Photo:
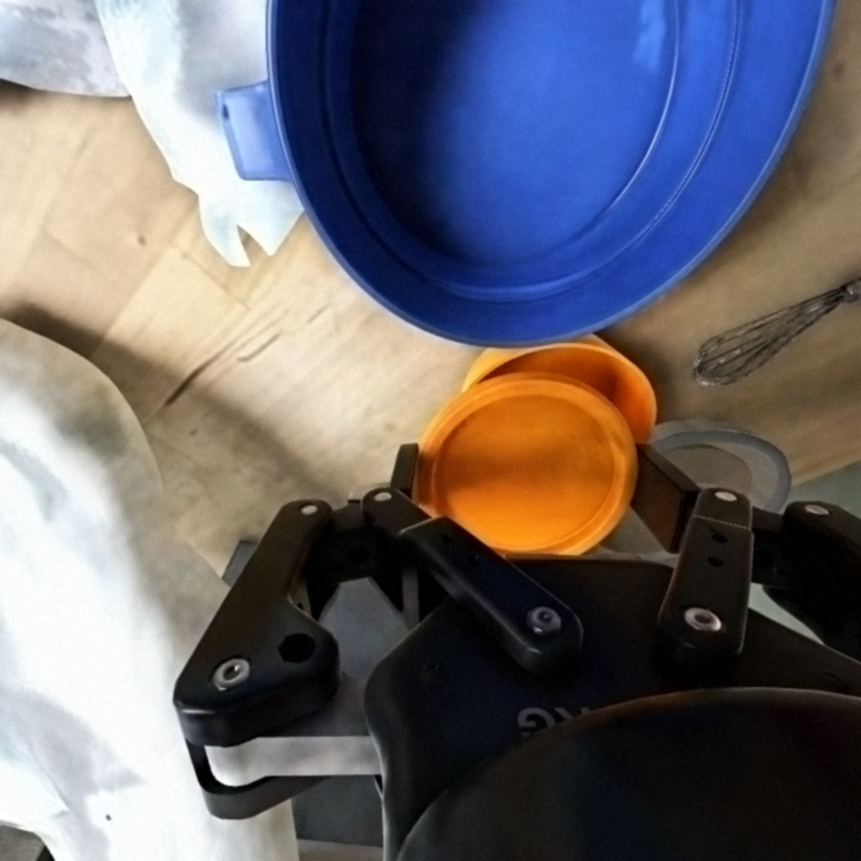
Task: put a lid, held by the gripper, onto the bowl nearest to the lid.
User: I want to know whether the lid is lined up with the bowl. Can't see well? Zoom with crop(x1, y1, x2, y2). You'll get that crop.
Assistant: crop(340, 200, 800, 660)
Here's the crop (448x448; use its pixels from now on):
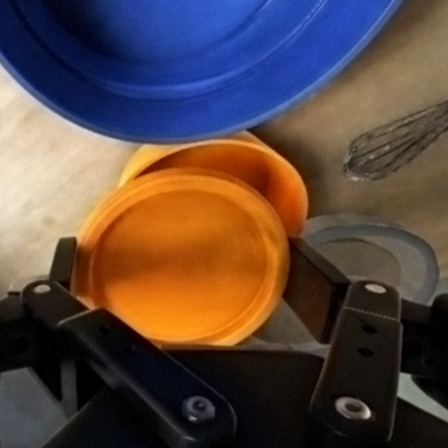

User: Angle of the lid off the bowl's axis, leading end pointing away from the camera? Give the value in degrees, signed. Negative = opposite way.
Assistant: 15

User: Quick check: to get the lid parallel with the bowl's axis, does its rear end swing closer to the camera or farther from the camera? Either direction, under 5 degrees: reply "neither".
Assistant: Farther
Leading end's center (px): (178, 268)
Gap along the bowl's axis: 16.0 mm

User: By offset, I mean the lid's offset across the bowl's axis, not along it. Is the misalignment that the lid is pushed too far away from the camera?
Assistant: Yes
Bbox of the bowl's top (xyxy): [108, 140, 307, 290]
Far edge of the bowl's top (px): (217, 289)
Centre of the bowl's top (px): (205, 225)
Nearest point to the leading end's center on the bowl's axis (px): (212, 253)
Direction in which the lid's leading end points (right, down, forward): [0.03, -0.39, 0.92]

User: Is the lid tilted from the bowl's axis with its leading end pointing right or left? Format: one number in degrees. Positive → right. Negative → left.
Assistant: -6
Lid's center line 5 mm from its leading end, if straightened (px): (179, 277)
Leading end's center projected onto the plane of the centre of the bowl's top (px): (173, 240)
